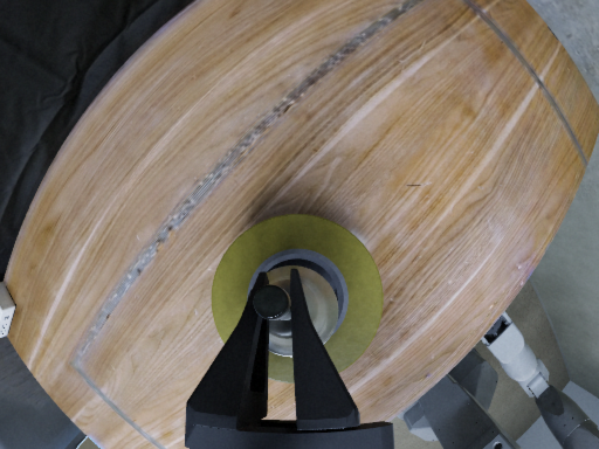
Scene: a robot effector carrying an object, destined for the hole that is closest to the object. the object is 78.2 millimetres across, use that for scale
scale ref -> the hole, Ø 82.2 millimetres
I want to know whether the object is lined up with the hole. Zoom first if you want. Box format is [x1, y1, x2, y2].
[130, 180, 350, 400]
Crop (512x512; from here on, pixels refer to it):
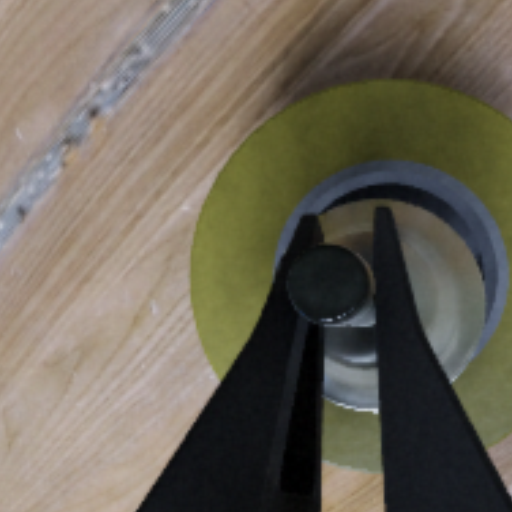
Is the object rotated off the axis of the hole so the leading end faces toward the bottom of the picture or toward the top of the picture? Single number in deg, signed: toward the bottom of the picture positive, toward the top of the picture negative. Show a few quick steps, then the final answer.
Leading end at (376, 305)
50 mm back along its center line: (364, 300)
If it were straight, that would be at (378, 310)
The difference has a component of 10.0 px toward the top of the picture
At about 3.49 px/mm, that's 10.0 / 3.49 = 2.9 mm
Its tail end leans asin(2.9 / 50) = 3° that way, so its leading end points toward the bottom of the picture
So: 3
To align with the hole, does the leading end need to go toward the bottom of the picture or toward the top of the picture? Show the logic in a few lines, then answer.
Leading end at (376, 305), hole at (391, 275)
Gap along the axis ≈ 13.6 mm
Pushed straight in, it lands at (376, 303)
Its miss has a component of 28.5 px toward the bottom of the picture
Scale that way ≈ 2.58 px/mm
Offset = 28.5 / 2.58 = 11.0 mm
So: up
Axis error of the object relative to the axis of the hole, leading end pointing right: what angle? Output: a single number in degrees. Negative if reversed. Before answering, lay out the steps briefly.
Leading end at (376, 305)
50 mm back along its center line: (364, 300)
If it were straight, that would be at (378, 310)
The difference has a component of 13.8 px left
At about 3.55 px/mm, that's 13.8 / 3.55 = 3.9 mm
Its tail end leans asin(3.9 / 50) = 4° that way, so its leading end points right
So: 4
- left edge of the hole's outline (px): (284, 273)
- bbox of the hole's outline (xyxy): [284, 170, 497, 380]
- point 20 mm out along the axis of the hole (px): (393, 274)
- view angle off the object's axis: 4 deg
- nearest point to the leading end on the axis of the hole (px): (392, 274)
